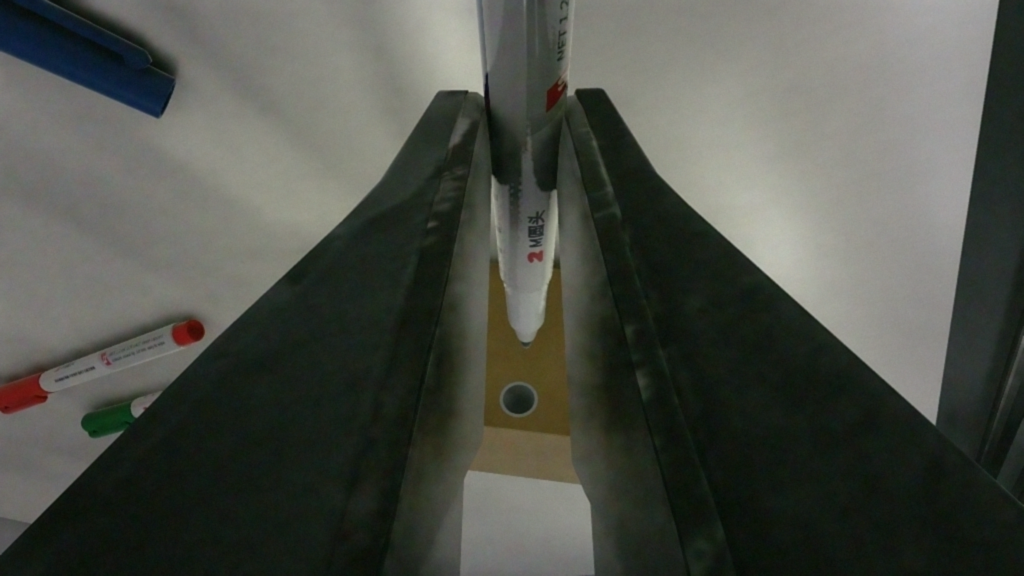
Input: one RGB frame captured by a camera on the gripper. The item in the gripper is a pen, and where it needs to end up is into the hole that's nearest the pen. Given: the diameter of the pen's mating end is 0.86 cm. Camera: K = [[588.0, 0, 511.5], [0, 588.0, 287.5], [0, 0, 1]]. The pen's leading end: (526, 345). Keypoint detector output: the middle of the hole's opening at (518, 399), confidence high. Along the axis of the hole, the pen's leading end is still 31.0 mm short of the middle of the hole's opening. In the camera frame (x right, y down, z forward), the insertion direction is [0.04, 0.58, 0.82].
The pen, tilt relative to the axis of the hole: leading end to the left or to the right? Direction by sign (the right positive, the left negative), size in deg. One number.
-1
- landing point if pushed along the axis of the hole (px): (528, 398)

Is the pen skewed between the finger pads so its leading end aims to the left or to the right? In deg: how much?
0 degrees
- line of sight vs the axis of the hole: 25 degrees

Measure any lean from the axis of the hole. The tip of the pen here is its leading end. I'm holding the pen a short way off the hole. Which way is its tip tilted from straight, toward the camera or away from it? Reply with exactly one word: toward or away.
away

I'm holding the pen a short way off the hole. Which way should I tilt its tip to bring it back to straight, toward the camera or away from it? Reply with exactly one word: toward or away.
toward
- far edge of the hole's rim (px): (518, 384)
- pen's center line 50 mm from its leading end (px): (526, 229)
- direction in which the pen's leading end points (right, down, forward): [0.02, 0.48, 0.87]

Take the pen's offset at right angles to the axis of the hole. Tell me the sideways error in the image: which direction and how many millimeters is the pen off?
Right, 2.7 mm
